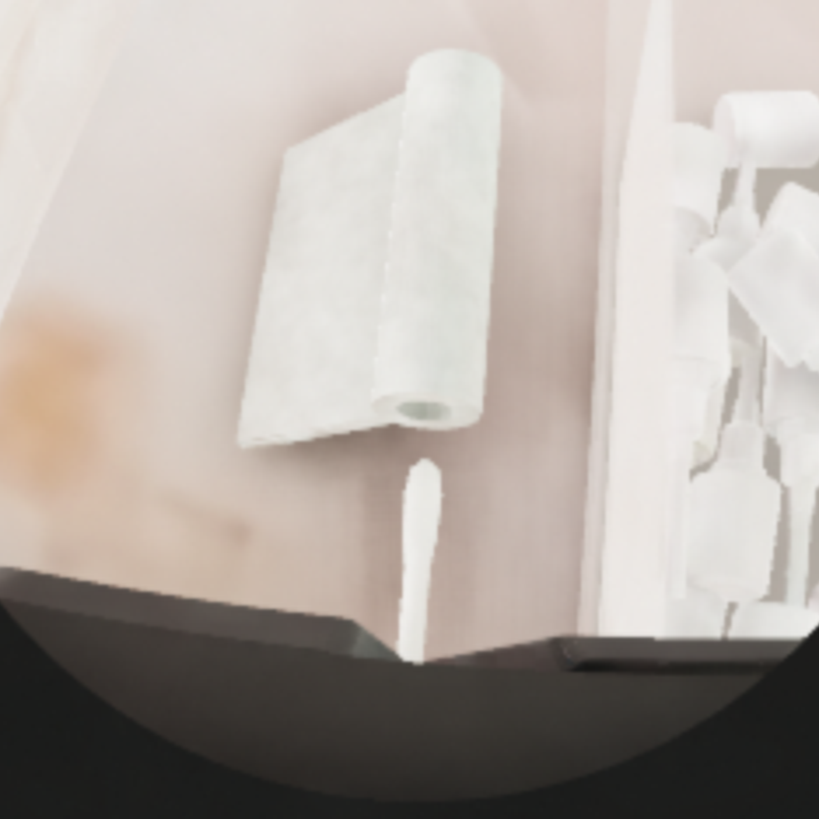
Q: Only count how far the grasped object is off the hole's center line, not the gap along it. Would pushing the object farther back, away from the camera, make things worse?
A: Yes

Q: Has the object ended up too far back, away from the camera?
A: Yes
